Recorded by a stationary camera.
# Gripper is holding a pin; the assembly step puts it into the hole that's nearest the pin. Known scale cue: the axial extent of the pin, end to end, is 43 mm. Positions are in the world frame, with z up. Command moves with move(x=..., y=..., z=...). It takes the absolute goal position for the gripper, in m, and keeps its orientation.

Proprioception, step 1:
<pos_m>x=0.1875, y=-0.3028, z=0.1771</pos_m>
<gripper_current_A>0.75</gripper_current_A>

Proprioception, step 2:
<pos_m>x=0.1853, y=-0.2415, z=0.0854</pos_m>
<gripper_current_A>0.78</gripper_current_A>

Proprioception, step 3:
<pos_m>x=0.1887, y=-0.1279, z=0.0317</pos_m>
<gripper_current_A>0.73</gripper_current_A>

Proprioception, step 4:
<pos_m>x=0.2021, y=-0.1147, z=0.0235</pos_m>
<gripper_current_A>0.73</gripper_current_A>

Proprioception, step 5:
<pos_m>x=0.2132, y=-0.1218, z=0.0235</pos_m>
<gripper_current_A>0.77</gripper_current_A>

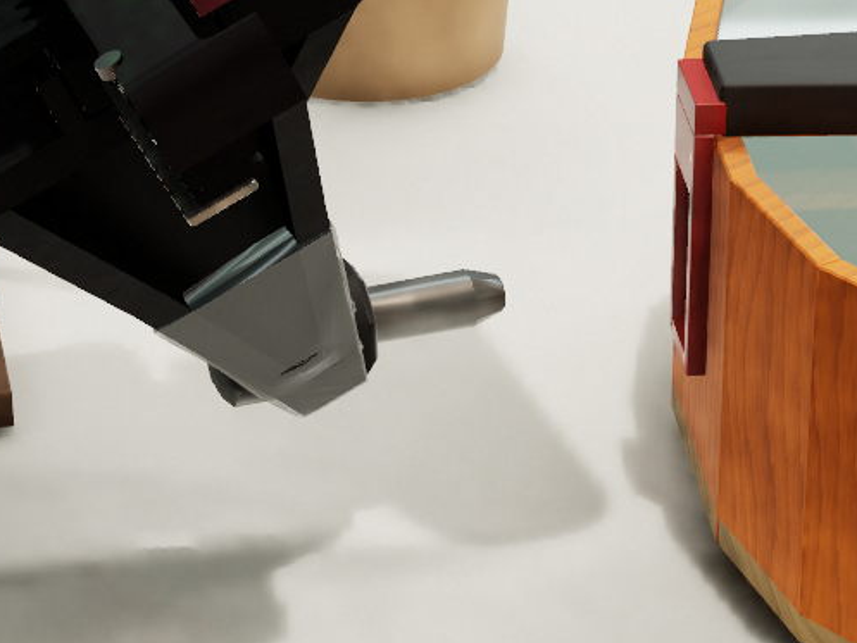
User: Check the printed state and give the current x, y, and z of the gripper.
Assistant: x=0.2132, y=-0.1218, z=0.0235
